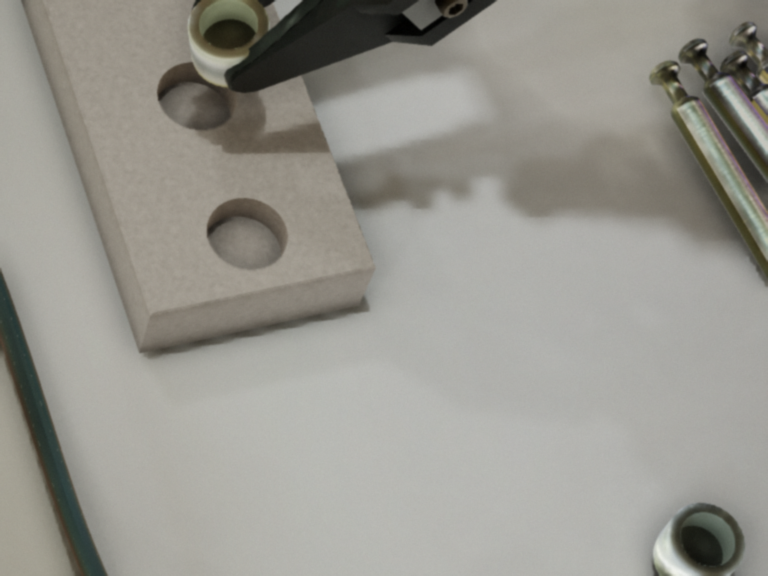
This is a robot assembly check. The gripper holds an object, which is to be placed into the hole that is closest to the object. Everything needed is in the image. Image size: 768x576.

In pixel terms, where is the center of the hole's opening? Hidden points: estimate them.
x=197, y=95

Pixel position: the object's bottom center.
x=230, y=58

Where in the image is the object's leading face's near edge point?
x=222, y=90

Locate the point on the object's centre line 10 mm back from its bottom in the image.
x=229, y=29

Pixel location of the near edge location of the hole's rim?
x=187, y=128

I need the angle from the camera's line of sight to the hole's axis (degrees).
34.3

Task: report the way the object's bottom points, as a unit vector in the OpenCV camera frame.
[-0.02, 0.45, 0.89]

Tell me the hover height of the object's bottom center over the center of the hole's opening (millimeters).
16

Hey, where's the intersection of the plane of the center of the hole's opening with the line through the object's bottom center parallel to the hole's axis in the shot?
x=217, y=105

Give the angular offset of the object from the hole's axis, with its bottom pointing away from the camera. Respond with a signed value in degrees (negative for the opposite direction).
4.4

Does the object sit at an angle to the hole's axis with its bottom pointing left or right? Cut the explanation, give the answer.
Right

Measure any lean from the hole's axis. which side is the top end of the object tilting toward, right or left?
left

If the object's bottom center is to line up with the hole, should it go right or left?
Left

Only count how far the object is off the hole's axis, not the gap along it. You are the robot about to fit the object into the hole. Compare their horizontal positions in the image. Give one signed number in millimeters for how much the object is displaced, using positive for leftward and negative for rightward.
-4 mm

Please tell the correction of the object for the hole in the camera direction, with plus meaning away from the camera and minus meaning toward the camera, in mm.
+1 mm

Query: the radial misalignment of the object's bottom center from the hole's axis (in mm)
4
